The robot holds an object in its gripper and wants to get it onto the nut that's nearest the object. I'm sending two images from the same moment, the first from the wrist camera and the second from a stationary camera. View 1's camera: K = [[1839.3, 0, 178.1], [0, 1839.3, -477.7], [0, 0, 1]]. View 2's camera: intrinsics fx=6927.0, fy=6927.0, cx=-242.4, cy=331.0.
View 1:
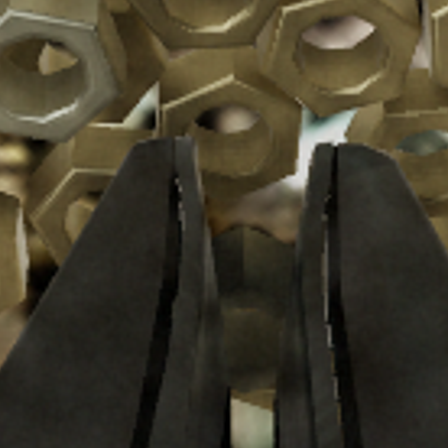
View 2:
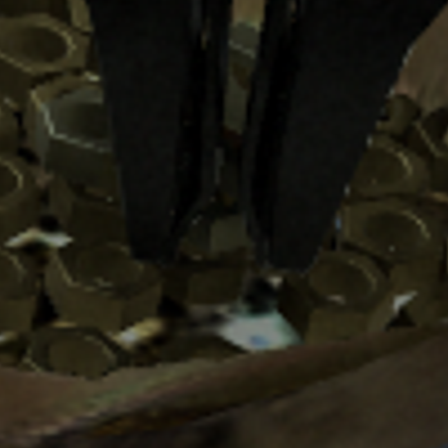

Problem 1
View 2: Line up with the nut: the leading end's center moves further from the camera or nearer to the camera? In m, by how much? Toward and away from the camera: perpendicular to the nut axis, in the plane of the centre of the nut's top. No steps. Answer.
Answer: 0.0043 m further

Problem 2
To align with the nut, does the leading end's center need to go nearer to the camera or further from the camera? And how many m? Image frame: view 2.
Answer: 0.0043 m further

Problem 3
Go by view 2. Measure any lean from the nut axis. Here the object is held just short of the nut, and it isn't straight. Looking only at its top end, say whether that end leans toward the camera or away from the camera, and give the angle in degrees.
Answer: Toward the camera, 7°

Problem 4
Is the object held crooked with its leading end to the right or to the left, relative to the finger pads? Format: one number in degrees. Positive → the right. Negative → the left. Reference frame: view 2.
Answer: 0

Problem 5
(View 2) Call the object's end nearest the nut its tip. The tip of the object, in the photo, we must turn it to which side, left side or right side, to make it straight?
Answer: left

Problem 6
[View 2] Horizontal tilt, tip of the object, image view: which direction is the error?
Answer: Right

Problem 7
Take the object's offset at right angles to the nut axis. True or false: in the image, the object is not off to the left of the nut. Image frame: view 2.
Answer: True
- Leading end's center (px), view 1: [244, 279]
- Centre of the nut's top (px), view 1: [229, 143]
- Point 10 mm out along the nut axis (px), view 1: [238, 282]
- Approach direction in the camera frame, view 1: [-0.02, -0.39, 0.92]
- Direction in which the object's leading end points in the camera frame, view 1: [0.04, -0.50, 0.86]
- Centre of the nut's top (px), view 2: [201, 237]
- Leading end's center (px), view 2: [214, 216]
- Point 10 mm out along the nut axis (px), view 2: [222, 136]
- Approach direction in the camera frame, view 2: [-0.13, 0.78, 0.61]
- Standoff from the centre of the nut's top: 0.0055 m
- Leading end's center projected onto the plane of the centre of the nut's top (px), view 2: [202, 271]
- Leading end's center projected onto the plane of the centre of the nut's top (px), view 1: [239, 204]
